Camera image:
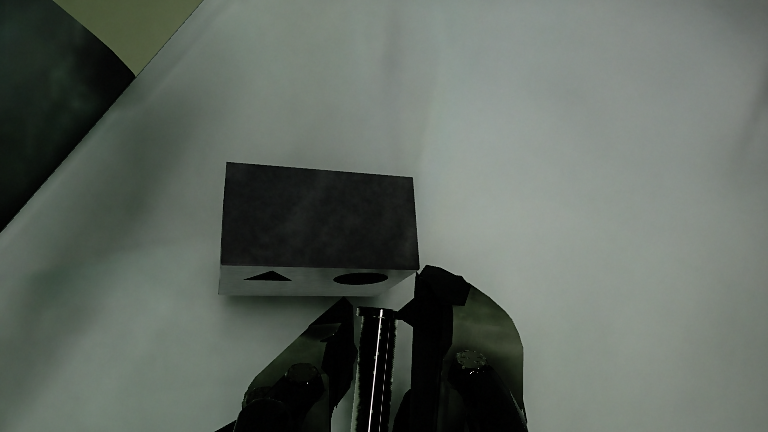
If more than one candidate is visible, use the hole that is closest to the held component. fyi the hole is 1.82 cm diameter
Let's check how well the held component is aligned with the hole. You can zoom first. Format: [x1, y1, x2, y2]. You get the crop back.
[270, 212, 490, 432]
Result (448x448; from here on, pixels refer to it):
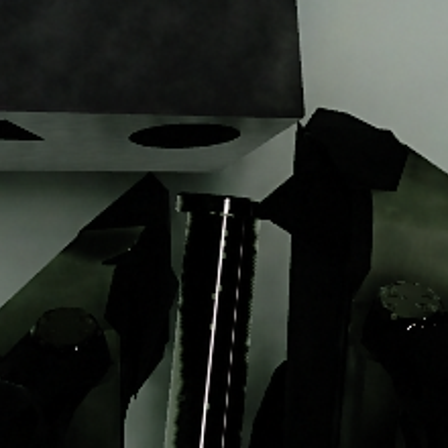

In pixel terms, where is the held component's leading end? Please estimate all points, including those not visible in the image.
(226, 197)

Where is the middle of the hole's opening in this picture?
(184, 136)

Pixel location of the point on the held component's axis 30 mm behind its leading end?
(207, 389)

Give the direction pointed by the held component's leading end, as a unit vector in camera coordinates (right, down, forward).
[0.09, -0.97, 0.20]

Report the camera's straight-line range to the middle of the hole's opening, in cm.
17.5 cm

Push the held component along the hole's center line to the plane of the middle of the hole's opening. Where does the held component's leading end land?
(223, 137)

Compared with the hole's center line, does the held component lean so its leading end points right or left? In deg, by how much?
Right, 8 degrees

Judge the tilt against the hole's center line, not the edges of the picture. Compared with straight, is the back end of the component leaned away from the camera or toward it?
Away from the camera

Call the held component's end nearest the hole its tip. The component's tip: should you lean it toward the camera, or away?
away
